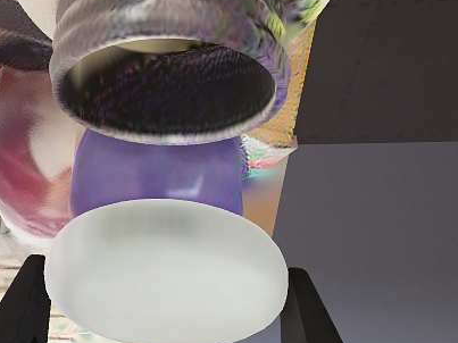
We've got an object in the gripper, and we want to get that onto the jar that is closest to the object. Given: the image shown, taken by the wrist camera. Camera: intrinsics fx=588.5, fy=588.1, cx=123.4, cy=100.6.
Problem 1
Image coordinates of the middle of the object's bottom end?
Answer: (165, 247)

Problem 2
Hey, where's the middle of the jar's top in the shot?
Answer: (167, 98)

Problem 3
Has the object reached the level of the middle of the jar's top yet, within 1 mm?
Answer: no

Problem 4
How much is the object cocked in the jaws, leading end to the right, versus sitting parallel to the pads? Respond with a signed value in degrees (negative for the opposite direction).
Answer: 0

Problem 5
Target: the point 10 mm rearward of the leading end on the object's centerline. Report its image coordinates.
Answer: (163, 291)

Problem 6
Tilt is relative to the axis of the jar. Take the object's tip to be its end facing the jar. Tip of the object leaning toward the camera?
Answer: No

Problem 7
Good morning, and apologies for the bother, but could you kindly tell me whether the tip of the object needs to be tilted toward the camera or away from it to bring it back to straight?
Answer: Toward

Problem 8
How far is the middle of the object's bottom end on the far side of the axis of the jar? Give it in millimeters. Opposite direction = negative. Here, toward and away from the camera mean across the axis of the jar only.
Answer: 23

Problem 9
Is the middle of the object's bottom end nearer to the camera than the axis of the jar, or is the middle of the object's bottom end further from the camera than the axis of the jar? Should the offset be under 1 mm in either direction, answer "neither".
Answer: further

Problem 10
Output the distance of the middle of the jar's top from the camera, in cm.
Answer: 12.0 cm

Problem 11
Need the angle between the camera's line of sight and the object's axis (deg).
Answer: 64

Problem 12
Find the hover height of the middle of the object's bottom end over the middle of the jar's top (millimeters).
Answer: 25

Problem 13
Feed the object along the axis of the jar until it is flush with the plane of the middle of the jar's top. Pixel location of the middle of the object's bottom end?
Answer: (167, 144)

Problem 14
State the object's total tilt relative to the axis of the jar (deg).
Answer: 12
